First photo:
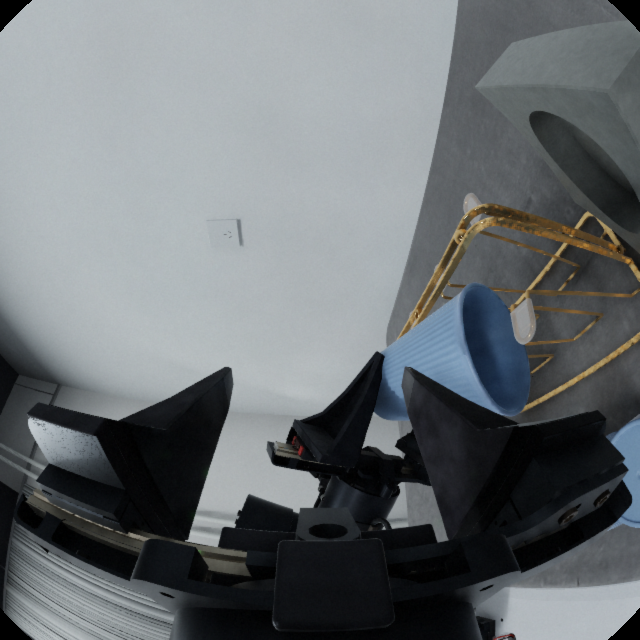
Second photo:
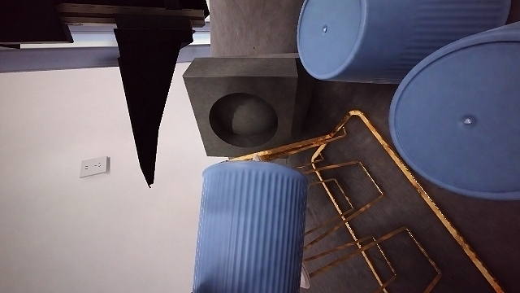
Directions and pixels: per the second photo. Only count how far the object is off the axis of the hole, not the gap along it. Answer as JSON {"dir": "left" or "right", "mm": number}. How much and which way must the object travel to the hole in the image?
{"dir": "left", "mm": 20}

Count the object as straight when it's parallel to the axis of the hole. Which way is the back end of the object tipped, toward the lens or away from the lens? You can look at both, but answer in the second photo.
Away from the lens

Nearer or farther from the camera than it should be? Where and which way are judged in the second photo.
nearer

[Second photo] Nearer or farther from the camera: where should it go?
farther

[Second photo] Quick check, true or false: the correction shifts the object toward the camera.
False
